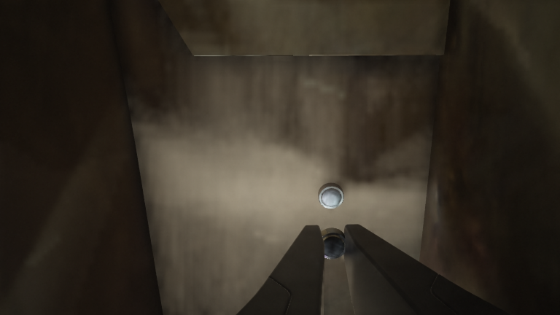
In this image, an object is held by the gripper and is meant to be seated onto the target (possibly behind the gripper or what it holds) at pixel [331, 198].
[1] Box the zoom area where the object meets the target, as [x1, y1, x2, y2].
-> [260, 150, 380, 270]
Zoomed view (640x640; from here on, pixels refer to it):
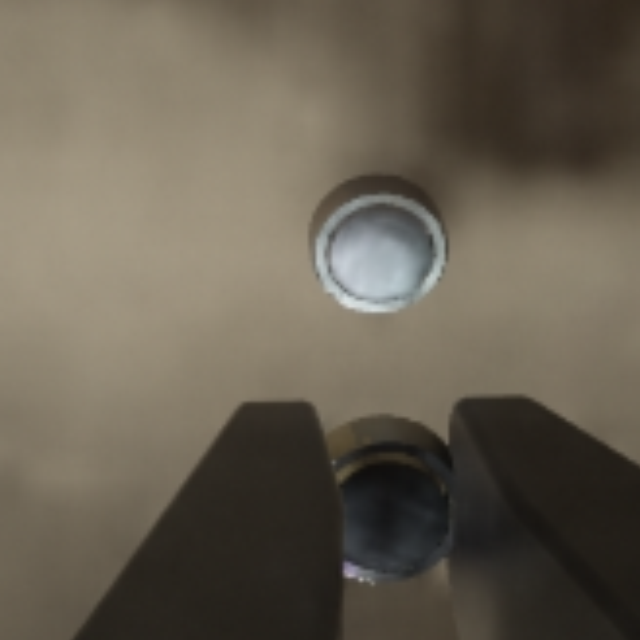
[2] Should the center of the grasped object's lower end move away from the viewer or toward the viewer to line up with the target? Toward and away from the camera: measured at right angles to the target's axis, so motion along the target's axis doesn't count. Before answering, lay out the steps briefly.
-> Leading end at (379, 485), target at (381, 258)
Gap along the axis ≈ 20.5 mm
Pushed straight on, it lands at (347, 313)
Its miss has a component of 48.3 px away from the viewer
Scale that way ≈ 14.23 px/mm
Offset = 48.3 / 14.23 = 3.4 mm
Final answer: toward
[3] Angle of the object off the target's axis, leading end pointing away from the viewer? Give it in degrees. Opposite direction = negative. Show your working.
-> If it were straight, the object would be seen about 32° from end-on
It's seen about 29° from end-on
Its tail end leans 32 - 29 = 3° toward the viewer, so its leading end points away from the viewer
Final answer: +3
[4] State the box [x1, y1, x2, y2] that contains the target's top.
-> [313, 195, 449, 318]
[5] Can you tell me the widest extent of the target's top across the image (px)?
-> 136 px
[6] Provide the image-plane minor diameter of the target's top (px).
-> 123 px
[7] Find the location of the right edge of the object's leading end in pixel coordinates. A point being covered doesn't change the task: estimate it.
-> (459, 469)
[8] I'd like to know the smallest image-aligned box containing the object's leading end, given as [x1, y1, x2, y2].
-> [297, 411, 460, 558]
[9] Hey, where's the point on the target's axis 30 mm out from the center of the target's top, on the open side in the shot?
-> (442, 520)
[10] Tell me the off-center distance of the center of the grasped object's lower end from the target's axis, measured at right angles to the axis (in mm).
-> 4.4 mm
